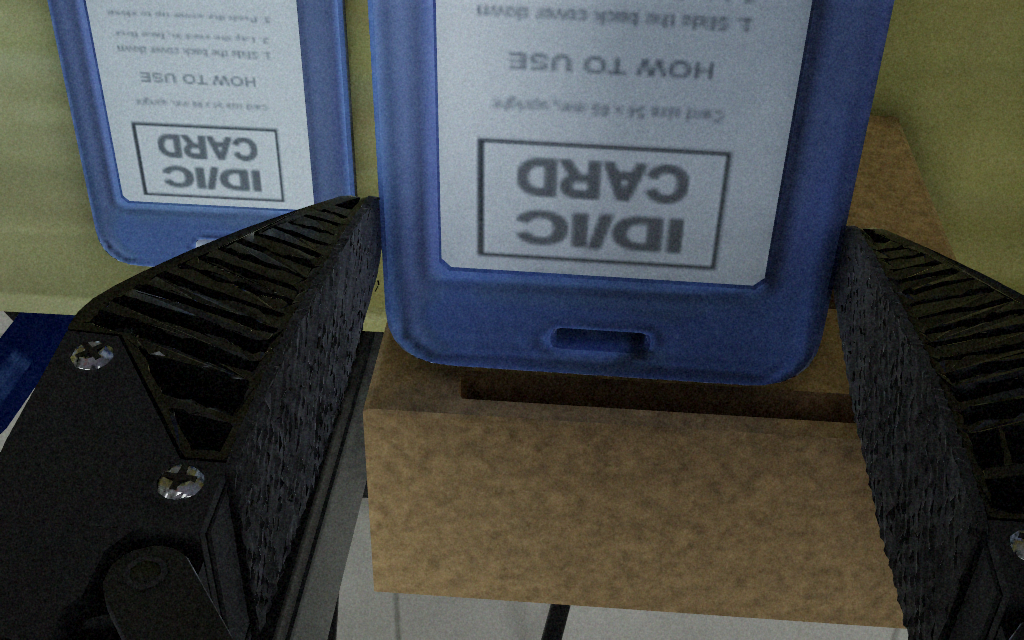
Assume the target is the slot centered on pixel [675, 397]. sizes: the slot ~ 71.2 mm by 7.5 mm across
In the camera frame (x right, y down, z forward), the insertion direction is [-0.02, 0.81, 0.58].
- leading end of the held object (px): [597, 369]
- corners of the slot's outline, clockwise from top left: [461, 370], [892, 396], [900, 426], [456, 398]
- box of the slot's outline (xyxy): [456, 370, 900, 426]
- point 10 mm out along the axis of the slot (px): [682, 348]
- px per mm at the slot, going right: 6.2
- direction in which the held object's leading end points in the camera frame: [-0.02, 0.80, 0.60]
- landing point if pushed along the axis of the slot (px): [596, 385]
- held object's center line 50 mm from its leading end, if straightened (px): [619, 87]
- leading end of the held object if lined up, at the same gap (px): [677, 381]
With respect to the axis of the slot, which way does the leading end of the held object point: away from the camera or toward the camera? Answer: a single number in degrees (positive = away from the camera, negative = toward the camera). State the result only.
1.8
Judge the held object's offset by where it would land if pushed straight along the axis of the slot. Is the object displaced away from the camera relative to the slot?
Yes
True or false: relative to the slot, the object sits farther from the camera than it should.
True
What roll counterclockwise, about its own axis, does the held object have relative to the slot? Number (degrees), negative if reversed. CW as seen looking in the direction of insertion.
-0.6
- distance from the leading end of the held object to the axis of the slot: 13.1 mm
